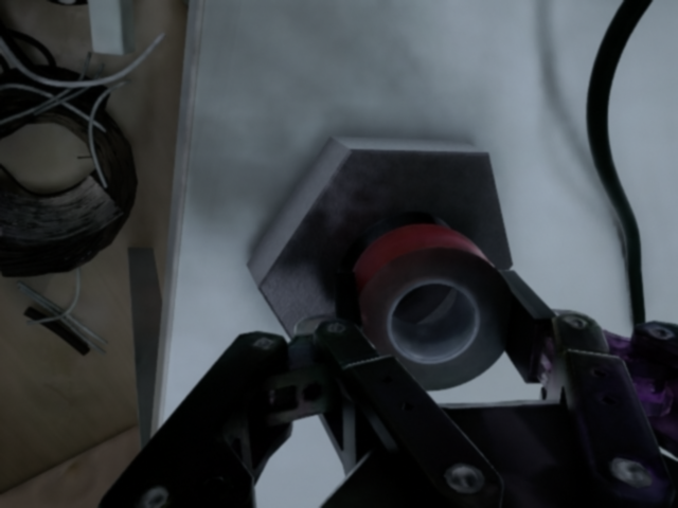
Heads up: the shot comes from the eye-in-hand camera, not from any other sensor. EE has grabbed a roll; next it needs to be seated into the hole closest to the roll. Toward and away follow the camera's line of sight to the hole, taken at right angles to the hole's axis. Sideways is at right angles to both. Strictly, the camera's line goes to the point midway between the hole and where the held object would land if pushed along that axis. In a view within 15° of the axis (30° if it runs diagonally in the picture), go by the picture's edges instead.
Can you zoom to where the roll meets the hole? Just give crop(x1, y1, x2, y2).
crop(270, 120, 540, 390)
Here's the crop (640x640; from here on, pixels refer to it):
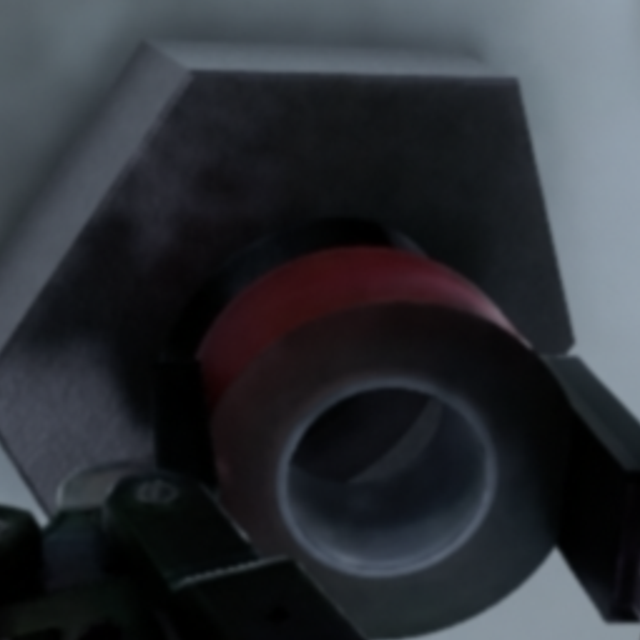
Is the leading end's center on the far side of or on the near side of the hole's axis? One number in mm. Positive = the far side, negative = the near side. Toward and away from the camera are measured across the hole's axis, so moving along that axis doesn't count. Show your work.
Leading end at (356, 404), hole at (309, 368)
Gap along the axis ≈ 13.4 mm
Pushed straight in, it lands at (314, 364)
Its miss has a component of 0.1 px to the far side
Scale that way ≈ 4.61 px/mm
Offset = 0.1 / 4.61 = 0.0 mm
Answer: 0.0
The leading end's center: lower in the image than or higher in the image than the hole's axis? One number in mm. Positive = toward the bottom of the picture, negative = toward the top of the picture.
-1.1
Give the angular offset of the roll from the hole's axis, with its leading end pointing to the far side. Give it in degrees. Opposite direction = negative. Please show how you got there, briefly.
Leading end at (356, 404)
20 mm back along its center line: (381, 463)
If it were straight, that would be at (429, 474)
The difference has a component of 33.3 px to the near side
At about 4.95 px/mm, that's 33.3 / 4.95 = 6.7 mm
Its tail end leans asin(6.7 / 20) = 20° that way, so its leading end points to the far side
Answer: 20
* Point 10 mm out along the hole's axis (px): (340, 398)
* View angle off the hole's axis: 42°
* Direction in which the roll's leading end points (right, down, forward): [-0.02, -0.34, 0.94]
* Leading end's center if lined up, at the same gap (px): (351, 408)
